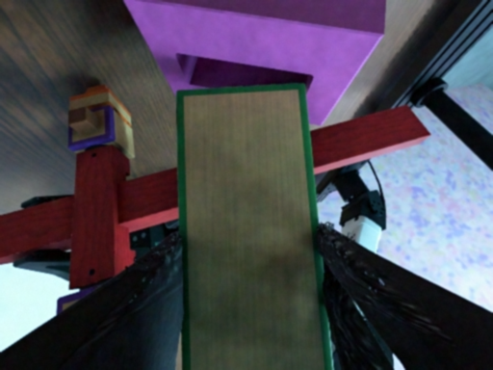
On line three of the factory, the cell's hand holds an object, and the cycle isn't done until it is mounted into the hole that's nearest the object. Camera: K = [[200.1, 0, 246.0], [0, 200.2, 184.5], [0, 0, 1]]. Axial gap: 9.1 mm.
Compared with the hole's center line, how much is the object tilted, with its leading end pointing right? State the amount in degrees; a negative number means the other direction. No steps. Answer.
-16
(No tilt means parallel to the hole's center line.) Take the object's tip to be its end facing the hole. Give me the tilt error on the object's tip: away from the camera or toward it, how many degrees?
Toward the camera, 4°
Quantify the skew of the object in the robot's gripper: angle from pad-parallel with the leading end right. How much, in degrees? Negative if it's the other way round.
0
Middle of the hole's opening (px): [243, 80]
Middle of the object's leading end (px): [240, 94]
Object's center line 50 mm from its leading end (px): [246, 189]
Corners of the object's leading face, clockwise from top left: [175, 88], [305, 81], [297, 98], [185, 105]
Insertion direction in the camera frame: [0.20, -0.95, 0.22]
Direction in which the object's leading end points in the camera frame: [-0.06, -0.99, 0.11]
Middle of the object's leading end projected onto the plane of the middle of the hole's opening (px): [244, 79]
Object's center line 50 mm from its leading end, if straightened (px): [219, 185]
